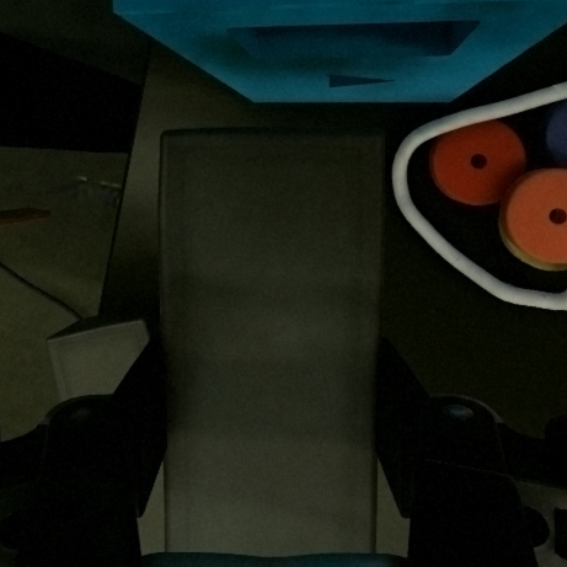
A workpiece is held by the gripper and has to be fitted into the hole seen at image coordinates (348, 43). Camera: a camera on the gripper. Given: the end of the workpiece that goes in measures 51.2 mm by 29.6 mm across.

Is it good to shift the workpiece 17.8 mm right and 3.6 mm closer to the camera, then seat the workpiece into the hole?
No. Swing the workpiece's back end 4 degrees closer to the camera, pivoting on its leading end. Roll it 10 degrees counterclockwise, as seen from its back end. Then make that move, and slide it straight in.
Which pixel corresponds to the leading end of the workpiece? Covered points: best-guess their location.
(272, 126)
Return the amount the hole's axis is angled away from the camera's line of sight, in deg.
76 degrees
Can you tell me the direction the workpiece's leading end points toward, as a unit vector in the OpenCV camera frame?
[0.01, -1.00, -0.09]
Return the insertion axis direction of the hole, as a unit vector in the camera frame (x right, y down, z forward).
[0.02, -1.00, -0.02]
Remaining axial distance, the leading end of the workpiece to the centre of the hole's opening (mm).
19.7 mm
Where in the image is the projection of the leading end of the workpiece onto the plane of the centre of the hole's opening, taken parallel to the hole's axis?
(274, 46)
